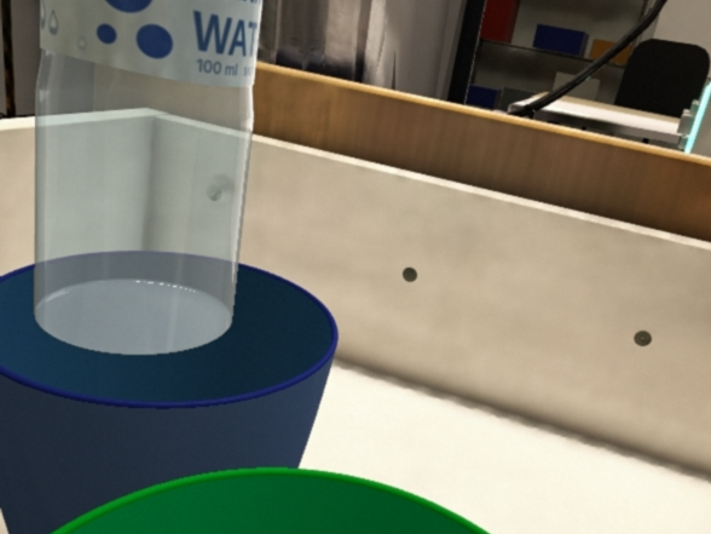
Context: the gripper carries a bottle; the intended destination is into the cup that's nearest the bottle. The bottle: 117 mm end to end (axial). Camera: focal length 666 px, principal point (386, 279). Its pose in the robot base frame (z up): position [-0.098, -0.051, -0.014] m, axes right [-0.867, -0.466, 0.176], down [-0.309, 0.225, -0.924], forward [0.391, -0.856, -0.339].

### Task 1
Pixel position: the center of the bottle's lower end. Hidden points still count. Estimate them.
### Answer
(138, 317)

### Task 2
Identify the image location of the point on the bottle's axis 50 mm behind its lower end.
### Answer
(152, 64)

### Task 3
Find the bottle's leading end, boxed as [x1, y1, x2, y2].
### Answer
[34, 283, 231, 359]

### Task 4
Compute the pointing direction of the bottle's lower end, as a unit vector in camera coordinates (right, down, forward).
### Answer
[-0.17, 0.93, 0.32]

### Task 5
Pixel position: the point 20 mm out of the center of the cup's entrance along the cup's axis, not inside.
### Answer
(172, 225)

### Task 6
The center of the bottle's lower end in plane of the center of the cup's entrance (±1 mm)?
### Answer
no

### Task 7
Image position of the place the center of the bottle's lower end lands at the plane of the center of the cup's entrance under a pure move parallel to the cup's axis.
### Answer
(137, 330)

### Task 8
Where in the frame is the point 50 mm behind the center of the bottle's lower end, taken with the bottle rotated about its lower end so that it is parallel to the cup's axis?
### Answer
(151, 64)

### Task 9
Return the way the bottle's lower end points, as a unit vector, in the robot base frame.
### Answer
[-0.01, 0.01, -1.00]

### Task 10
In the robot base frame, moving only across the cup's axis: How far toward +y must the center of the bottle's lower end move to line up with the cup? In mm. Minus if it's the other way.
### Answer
-11.4

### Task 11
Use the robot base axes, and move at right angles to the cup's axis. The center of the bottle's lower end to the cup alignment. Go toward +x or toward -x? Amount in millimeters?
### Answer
+x, 3.5 mm

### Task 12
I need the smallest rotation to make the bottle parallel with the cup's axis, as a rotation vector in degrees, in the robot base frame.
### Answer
[-1, -1, 0]

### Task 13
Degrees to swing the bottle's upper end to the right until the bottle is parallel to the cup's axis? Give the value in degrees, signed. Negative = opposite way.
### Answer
0.0

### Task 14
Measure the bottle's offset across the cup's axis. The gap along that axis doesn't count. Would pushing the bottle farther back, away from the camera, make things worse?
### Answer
No

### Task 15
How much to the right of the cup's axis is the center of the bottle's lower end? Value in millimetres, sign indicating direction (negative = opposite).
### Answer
-5.6

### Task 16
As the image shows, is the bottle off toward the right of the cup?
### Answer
No

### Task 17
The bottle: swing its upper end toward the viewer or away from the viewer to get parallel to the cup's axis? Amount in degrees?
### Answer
toward, 1.1°
